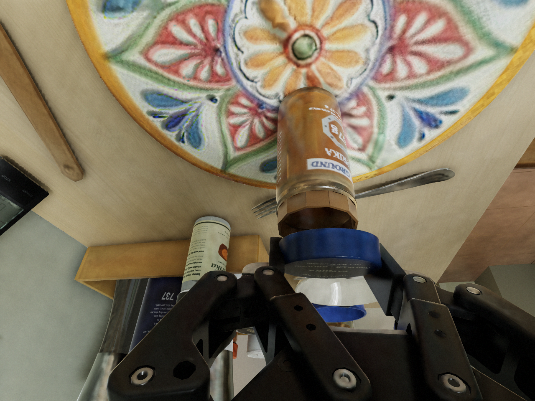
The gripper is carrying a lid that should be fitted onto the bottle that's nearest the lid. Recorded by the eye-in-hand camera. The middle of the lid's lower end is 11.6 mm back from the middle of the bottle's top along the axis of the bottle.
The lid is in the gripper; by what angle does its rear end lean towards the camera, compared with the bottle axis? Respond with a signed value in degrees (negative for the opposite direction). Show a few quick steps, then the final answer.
If it were straight, the lid would be seen about 63° from end-on
It's seen about 74° from end-on
Its rear end leans 74 - 63 = 11° further from the camera, so its leading end points nearer to the camera
So: -11
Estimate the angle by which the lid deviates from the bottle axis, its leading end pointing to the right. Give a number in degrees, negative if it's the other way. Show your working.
Leading end at (327,243)
10 mm back along its center line: (328,262)
If it were straight, that would be at (329,261)
The difference has a component of 0.7 px to the left
At about 2.01 px/mm, that's 0.7 / 2.01 = 0.3 mm
Its rear end leans asin(0.3 / 10) = 2° that way, so its leading end points to the right
So: 2
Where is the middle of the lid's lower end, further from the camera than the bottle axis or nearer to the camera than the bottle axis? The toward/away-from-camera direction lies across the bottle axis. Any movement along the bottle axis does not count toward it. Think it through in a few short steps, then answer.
Leading end at (327,243), bottle at (317,228)
Gap along the axis ≈ 11.6 mm
Pushed straight on, it lands at (325,224)
Its miss has a component of 3.5 px nearer to the camera
Scale that way ≈ 0.92 px/mm
Offset = 3.5 / 0.92 = 3.8 mm
So: Nearer
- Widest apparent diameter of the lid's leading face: 100 px
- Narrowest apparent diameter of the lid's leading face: 28 px
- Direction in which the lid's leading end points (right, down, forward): [0.03, -0.91, 0.42]
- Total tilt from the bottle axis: 11°
